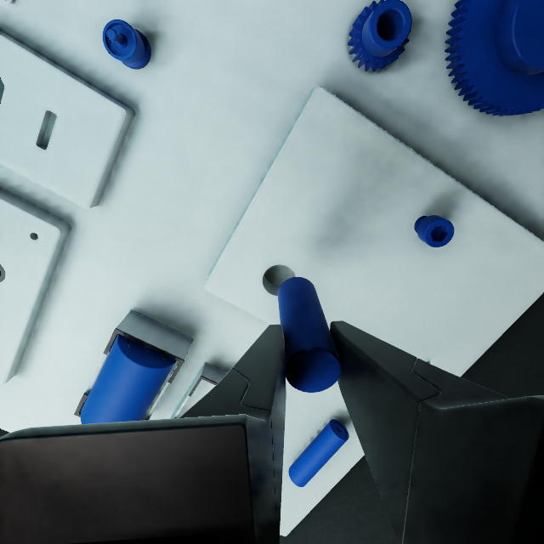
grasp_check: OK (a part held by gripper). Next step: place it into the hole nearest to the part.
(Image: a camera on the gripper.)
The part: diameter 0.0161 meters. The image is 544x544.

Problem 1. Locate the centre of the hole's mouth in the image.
(279, 280)
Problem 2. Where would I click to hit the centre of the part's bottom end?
(296, 293)
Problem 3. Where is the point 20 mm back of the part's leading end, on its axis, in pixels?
(301, 318)
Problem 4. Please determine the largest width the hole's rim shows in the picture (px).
34 px
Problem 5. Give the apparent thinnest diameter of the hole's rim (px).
31 px
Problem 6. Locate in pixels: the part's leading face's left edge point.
(277, 296)
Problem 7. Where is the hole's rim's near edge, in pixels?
(277, 264)
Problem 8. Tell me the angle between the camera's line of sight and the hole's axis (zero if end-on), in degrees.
23°
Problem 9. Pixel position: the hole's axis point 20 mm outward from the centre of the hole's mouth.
(280, 298)
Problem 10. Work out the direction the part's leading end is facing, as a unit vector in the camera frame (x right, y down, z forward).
[-0.03, -0.38, 0.92]
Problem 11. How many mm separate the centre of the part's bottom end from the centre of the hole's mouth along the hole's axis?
25.3 mm
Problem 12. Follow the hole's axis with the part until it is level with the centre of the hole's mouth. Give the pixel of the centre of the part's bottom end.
(293, 271)
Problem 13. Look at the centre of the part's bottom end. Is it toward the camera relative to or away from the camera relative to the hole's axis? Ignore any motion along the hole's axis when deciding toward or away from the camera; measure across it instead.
Toward
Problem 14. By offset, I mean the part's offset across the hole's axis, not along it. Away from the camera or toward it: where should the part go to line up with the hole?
Away from it
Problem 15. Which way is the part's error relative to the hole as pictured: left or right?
Right
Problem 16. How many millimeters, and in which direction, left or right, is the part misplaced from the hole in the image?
7.1 mm, right
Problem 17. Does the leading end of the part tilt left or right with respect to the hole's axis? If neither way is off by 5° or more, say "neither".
neither
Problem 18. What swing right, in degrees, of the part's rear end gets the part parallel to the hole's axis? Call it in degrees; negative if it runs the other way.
-1
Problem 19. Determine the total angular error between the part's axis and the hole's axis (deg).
2°
